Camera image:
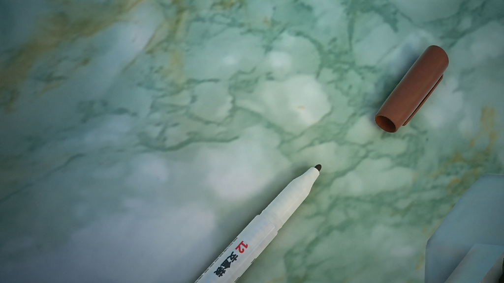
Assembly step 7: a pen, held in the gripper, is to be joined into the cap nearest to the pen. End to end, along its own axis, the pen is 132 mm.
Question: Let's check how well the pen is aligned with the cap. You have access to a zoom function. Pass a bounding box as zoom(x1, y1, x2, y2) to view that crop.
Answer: zoom(260, 50, 450, 240)
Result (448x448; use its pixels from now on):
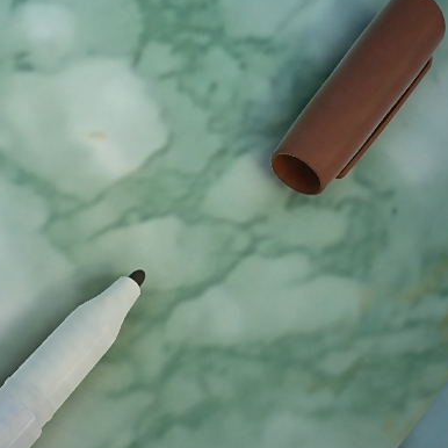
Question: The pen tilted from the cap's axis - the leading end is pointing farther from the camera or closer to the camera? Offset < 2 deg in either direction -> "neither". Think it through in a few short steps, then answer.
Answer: If it were straight, the pen would be seen about 67° from end-on
It's seen about 63° from end-on
Its back end leans 67 - 63 = 4° closer to the camera, so its leading end points farther from the camera
Answer: farther
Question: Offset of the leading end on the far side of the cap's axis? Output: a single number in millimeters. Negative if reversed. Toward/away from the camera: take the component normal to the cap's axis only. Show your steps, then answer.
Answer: Leading end at [143, 271], cap at [296, 174]
Gap along the axis ≈ 31.8 mm
Pushed straight in, it lands at [250, 138]
Its miss has a component of 1.2 px closer to the camera
Scale that way ≈ 2.97 px/mm
Offset = 1.2 / 2.97 = 0.4 mm
Answer: -0.4
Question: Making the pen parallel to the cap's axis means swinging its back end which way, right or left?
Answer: right
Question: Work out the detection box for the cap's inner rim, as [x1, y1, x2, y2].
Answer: [272, 154, 320, 193]
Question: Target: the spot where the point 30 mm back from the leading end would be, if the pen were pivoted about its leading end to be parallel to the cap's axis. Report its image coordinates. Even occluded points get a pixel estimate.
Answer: [32, 409]
